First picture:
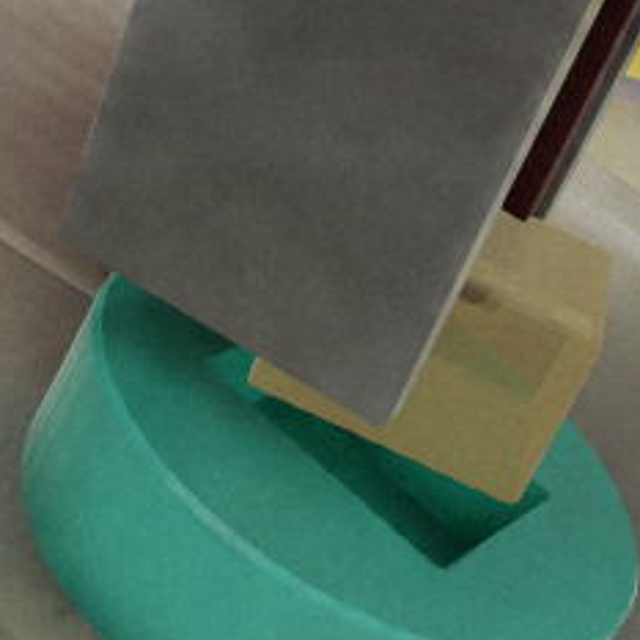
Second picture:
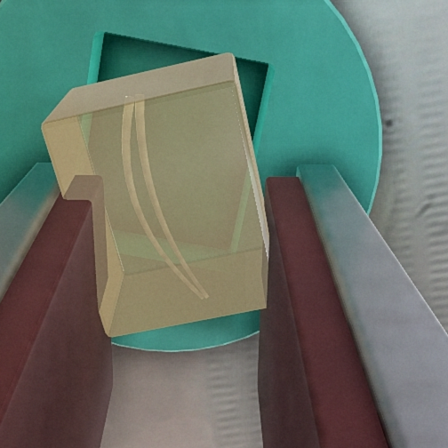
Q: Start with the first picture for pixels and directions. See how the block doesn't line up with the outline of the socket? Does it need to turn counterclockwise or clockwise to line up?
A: clockwise
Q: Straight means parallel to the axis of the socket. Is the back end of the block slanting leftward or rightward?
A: It slants leftward.
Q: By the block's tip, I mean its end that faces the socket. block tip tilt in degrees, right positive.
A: 6
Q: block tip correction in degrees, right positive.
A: -6
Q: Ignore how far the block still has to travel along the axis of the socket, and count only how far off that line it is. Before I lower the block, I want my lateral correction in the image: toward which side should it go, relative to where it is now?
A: The right.
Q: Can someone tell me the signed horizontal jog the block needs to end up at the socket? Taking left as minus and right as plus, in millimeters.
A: +0.7 mm
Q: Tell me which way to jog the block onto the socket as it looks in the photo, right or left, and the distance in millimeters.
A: Right, 0.7 millimeters
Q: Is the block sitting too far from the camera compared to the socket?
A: No
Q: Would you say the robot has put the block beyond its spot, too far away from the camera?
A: No
